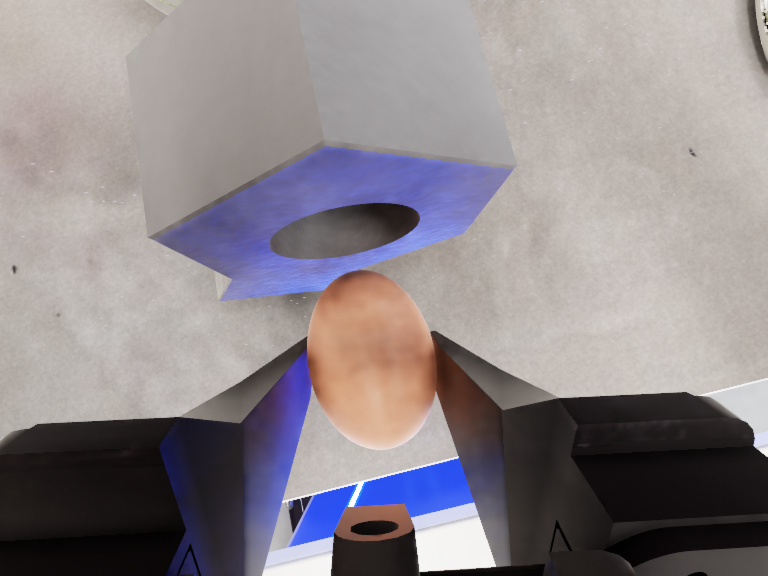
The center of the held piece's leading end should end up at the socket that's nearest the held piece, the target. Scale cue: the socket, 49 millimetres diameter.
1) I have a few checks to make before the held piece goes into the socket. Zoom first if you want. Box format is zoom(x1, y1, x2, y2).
zoom(90, 160, 490, 560)
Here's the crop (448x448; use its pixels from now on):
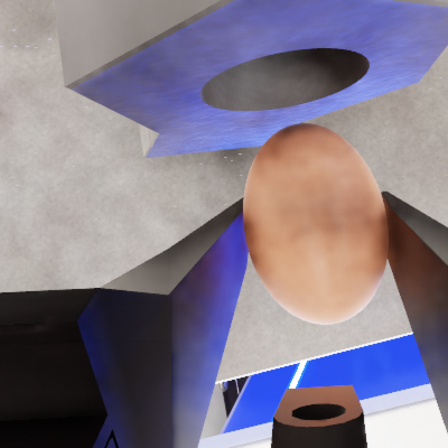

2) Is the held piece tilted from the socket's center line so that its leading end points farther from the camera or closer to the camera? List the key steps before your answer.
If it were straight, the held piece would be seen about 77° from end-on
It's seen about 88° from end-on
Its back end leans 88 - 77 = 11° farther from the camera, so its leading end points closer to the camera
Final answer: closer

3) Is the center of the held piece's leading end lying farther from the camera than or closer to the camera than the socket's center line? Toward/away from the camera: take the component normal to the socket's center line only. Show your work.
Leading end at [294, 124], socket at [287, 84]
Gap along the axis ≈ 10.3 mm
Pushed straight in, it lands at [287, 92]
Its miss has a component of 7.4 px farther from the camera
Scale that way ≈ 1.01 px/mm
Offset = 7.4 / 1.01 = 7.3 mm
Final answer: farther

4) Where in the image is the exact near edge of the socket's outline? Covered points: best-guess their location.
[280, 52]

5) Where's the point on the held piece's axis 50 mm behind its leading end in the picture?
[329, 282]

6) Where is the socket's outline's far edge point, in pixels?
[291, 106]

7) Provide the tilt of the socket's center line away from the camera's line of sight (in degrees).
72°

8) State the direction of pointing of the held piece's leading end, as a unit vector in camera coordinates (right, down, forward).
[-0.21, -0.98, -0.03]

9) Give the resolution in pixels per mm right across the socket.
3.4

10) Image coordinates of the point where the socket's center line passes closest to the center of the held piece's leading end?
[294, 118]
